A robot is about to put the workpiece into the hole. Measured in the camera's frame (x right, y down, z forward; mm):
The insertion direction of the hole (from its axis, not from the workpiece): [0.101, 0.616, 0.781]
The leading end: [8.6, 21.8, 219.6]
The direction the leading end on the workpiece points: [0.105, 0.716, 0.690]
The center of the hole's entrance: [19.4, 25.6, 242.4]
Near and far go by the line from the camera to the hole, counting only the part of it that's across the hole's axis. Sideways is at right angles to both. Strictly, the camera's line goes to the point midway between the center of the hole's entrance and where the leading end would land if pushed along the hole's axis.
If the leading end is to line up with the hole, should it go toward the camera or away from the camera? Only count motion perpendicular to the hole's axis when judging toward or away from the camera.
Away
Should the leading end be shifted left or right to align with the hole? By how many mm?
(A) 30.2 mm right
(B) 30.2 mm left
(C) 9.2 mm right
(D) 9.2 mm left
C
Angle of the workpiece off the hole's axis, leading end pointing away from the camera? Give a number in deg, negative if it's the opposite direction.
-7.8
